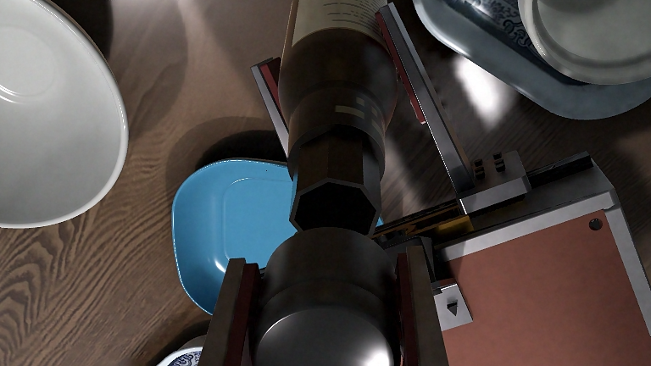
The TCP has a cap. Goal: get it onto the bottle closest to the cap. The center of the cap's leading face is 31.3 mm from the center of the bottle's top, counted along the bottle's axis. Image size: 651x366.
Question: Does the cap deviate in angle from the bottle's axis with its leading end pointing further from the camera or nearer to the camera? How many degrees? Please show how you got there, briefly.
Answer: If it were straight, the cap would be seen about 44° from end-on
It's seen about 36° from end-on
Its back end leans 44 - 36 = 8° nearer to the camera, so its leading end points further from the camera
Answer: further, 8°
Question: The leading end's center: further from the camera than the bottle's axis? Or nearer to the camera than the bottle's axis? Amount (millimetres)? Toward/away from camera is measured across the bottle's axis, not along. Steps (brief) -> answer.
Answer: Leading end at (330, 284), bottle at (335, 215)
Gap along the axis ≈ 31.3 mm
Pushed straight on, it lands at (332, 202)
Its miss has a component of 12.3 px nearer to the camera
Scale that way ≈ 2.88 px/mm
Offset = 12.3 / 2.88 = 4.3 mm
Answer: nearer, 4.3 mm
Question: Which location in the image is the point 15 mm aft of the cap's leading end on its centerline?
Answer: (327, 325)
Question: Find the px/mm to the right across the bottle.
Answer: 3.6
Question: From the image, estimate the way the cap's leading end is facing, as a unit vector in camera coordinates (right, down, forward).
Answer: [0.04, -0.46, 0.89]
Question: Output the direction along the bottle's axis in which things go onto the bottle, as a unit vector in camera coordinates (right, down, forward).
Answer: [0.02, -0.59, 0.81]
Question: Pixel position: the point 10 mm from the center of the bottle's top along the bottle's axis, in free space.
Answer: (334, 238)
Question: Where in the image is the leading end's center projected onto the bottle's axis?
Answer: (333, 297)
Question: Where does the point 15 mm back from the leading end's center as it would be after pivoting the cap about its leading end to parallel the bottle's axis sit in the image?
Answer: (328, 333)
